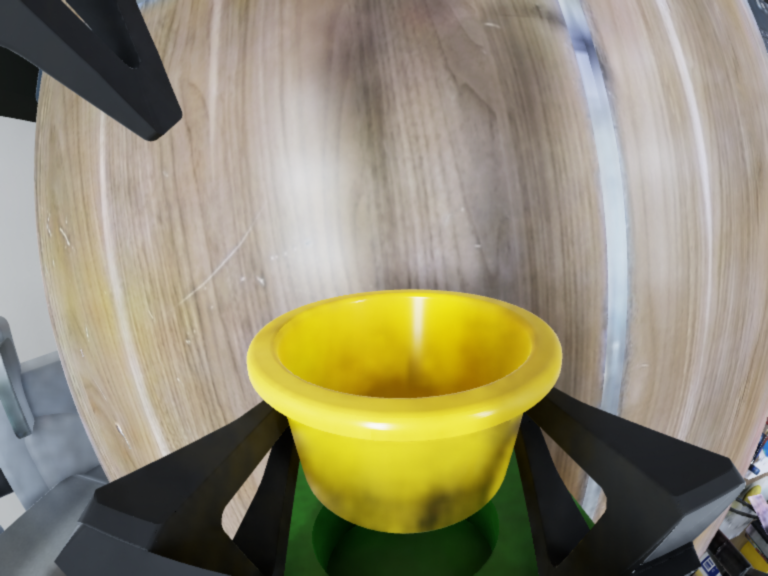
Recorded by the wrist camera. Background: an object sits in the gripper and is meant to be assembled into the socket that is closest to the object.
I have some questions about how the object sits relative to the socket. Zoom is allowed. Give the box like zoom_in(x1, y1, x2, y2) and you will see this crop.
zoom_in(210, 176, 610, 576)
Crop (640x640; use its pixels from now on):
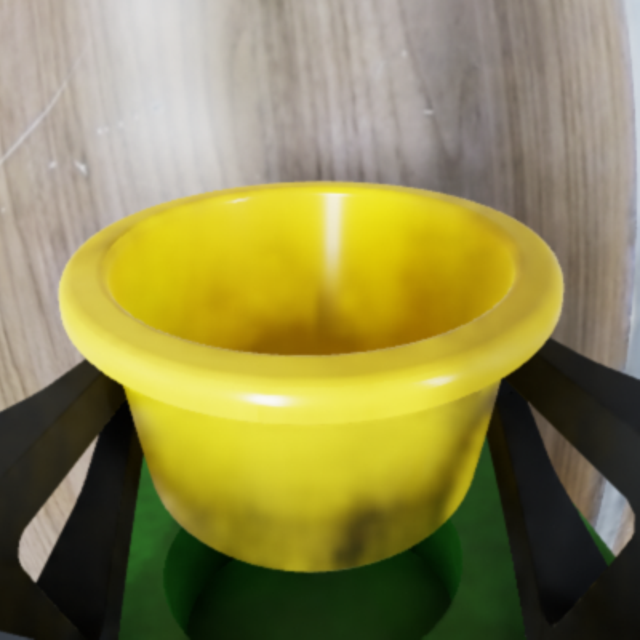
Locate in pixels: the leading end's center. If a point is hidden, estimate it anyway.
(312, 450)
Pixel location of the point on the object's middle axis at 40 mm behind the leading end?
(311, 281)
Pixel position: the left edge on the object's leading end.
(155, 454)
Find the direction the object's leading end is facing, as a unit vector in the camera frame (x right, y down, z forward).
[0.04, 0.97, 0.25]
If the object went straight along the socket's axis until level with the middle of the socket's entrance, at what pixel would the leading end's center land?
(324, 557)
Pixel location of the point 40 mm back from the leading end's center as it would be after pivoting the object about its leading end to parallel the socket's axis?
(293, 276)
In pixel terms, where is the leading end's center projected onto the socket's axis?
(297, 449)
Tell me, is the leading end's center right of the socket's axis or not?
Yes
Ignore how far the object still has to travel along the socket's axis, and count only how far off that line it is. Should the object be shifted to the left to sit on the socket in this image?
Yes
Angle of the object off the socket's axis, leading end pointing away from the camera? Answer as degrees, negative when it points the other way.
5
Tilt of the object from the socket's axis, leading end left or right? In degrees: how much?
Left, 4°
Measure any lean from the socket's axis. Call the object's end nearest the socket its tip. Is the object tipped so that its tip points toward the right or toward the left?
Its tip points toward the left.
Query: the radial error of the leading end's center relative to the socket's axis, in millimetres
3.2 mm
